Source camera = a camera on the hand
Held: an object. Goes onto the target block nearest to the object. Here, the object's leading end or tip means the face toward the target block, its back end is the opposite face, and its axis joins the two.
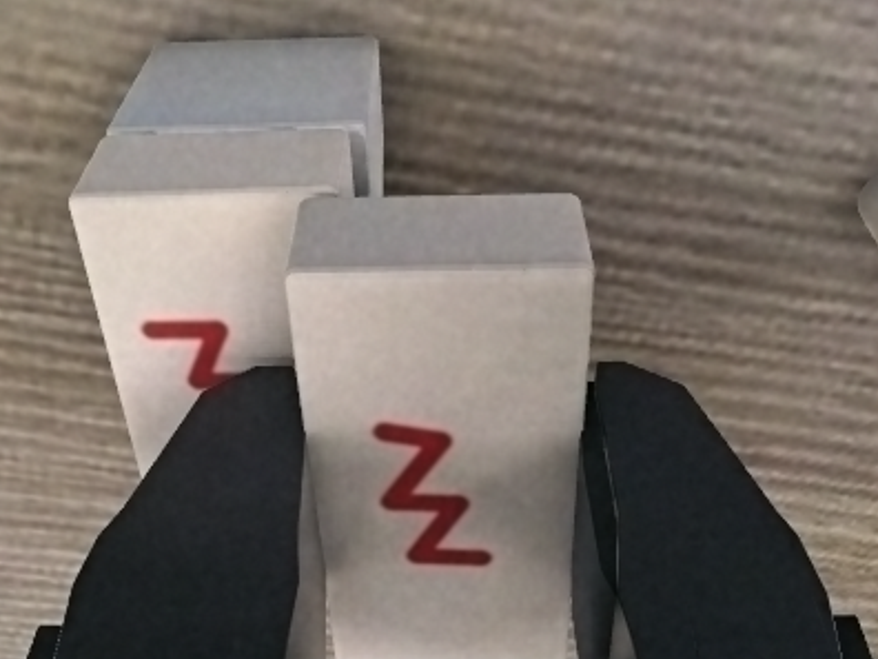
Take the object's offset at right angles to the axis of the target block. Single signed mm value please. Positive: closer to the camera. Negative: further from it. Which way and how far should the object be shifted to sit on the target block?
-3.8

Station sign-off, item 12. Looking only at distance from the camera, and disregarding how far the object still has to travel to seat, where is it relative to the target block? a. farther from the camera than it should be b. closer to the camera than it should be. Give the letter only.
b

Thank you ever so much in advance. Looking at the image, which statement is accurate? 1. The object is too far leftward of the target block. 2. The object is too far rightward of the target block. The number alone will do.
2

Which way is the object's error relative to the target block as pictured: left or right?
Right

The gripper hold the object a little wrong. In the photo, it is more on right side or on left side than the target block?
Right side
